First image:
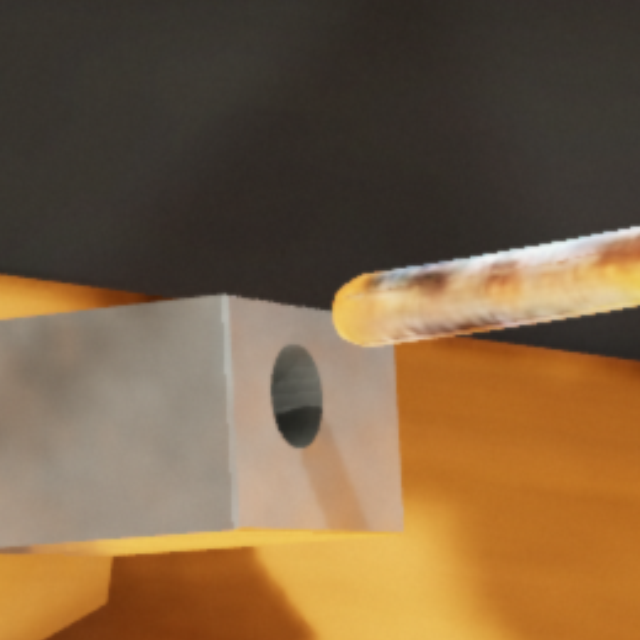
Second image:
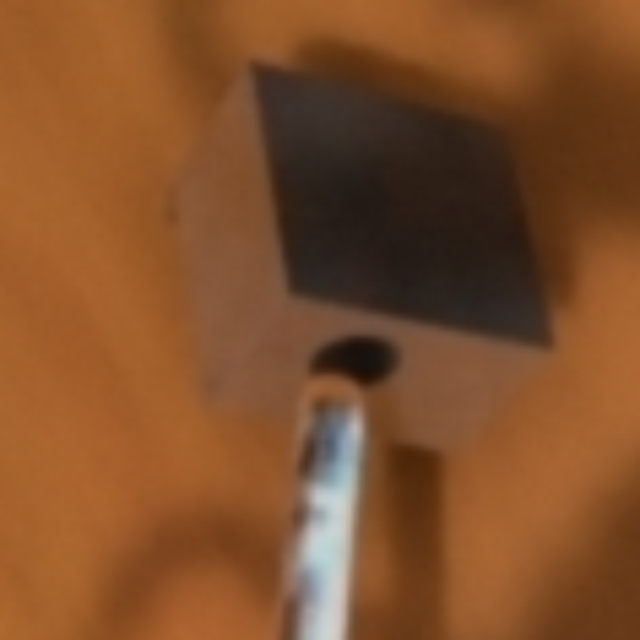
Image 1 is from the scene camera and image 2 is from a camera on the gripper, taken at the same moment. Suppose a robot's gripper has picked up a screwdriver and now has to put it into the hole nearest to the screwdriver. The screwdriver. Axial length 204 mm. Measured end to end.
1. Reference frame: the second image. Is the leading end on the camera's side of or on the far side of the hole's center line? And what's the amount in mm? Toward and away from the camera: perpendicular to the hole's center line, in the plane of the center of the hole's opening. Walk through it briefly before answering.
The second image: leading end at [332, 389], hole at [355, 362]
The first image: leading end at [348, 313], hole at [297, 396]
Let g be the gap along the axis, d the offset away from the second image's camera, and s the offset to the right in the second image
s ≈ -2.9 mm
In the second image it looks 2.3 mm out along the axis: 0.81 g + 0.58 d = 2.3
In the first image it looks -7.0 mm across the axis (down is positive): 0.88 d - 0.47 s = -7.0
Solving: g = 9.6 mm, d = -9.5 mm
Answer: Camera's side, 9.5 mm

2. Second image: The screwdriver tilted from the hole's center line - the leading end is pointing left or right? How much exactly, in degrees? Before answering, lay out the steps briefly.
Leading end at [332, 389]
20 mm back along its center line: [327, 539]
If it were straight, that would be at [359, 546]
The difference has a component of 30.3 px left
At about 9.75 px/mm, that's 30.3 / 9.75 = 3.1 mm
Its rear end leans asin(3.1 / 20) = 9° that way, so its leading end points right
Answer: Right, 9 deg

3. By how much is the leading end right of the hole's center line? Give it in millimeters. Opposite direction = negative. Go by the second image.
-2.9

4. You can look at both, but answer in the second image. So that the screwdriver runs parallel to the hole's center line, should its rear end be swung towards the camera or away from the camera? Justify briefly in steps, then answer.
If it were straight, the screwdriver would be seen about 55° from end-on
It's seen about 50° from end-on
Its rear end leans 55 - 50 = 5° towards the camera, so its leading end points away from the camera
Answer: Away
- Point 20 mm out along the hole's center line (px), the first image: [490, 377]
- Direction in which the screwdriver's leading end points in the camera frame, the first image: [-0.76, 0.07, 0.64]
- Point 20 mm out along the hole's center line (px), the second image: [381, 511]
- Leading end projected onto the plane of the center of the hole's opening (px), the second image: [319, 316]
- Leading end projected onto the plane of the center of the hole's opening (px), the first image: [254, 323]

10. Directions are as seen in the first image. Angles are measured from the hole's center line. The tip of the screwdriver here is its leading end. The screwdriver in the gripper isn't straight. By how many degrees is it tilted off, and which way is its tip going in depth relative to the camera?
11°, tip away from the camera

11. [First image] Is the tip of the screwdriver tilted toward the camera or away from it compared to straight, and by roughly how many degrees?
Away from the camera, 11°
